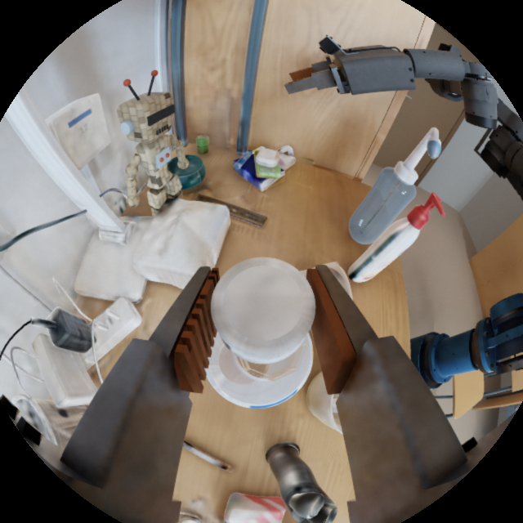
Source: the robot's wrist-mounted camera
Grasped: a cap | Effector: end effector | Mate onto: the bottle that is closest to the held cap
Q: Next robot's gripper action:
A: Swing the cap's rear end 8° right, pivoting on its leading end. Shift the cap 3.9 mm right and 8.9 mm down in the image. Then push it straight on.
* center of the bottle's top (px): (272, 345)
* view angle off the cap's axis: 15°
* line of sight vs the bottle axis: 13°
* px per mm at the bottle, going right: 2.9
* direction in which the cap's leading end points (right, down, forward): [0.00, 0.52, 0.86]
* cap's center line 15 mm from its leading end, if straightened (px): (271, 304)
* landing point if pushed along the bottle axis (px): (261, 320)
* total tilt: 8°
